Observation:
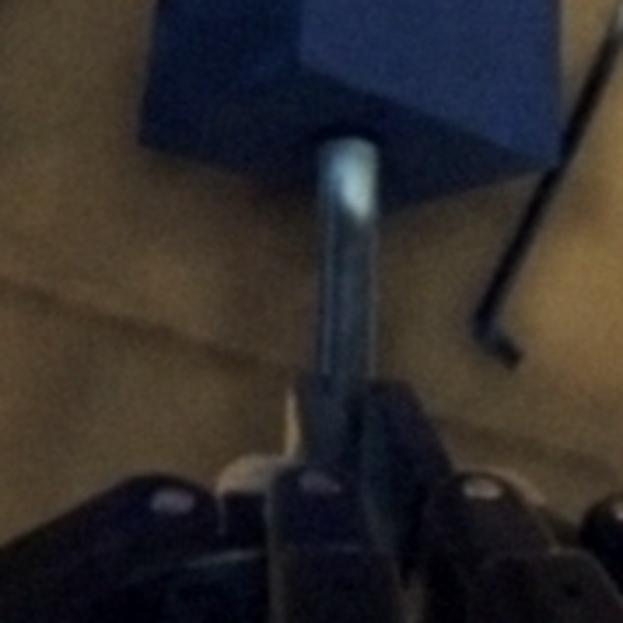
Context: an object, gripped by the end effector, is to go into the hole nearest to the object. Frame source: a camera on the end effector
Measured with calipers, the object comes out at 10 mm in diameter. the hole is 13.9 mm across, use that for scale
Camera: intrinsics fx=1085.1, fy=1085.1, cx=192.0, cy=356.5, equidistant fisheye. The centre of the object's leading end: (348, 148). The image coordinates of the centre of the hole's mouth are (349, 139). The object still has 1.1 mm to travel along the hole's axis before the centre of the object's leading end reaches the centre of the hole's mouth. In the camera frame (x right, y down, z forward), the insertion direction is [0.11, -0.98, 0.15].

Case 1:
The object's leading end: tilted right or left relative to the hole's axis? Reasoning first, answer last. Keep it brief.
Leading end at (348, 148)
30 mm back along its center line: (344, 316)
If it were straight, that would be at (334, 315)
The difference has a component of 10.9 px right
At about 5.93 px/mm, that's 10.9 / 5.93 = 1.8 mm
Its tail end leans asin(1.8 / 30) = 3° that way, so its leading end points left
Answer: left
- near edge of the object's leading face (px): (349, 138)
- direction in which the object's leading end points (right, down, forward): [0.05, -0.99, 0.16]
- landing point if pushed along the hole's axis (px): (348, 142)
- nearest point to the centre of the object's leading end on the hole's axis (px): (349, 144)
